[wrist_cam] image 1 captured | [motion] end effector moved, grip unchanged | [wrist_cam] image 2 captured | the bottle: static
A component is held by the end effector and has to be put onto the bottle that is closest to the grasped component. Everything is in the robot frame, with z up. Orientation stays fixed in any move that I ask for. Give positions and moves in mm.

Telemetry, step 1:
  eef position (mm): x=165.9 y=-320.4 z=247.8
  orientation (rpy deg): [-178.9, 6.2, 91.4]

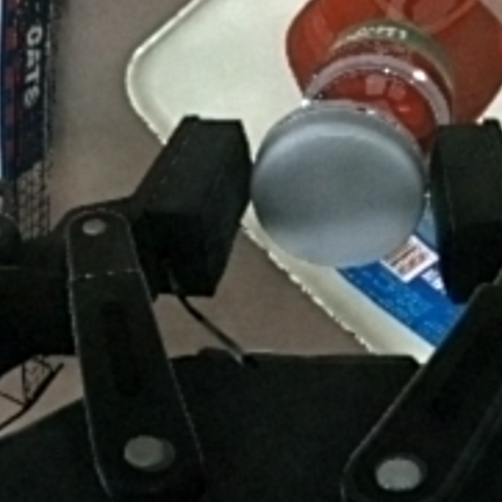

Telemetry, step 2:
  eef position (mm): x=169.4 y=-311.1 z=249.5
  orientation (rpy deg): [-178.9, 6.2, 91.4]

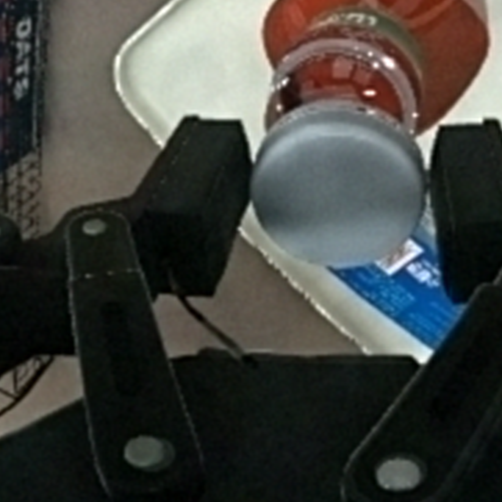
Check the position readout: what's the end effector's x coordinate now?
169.4
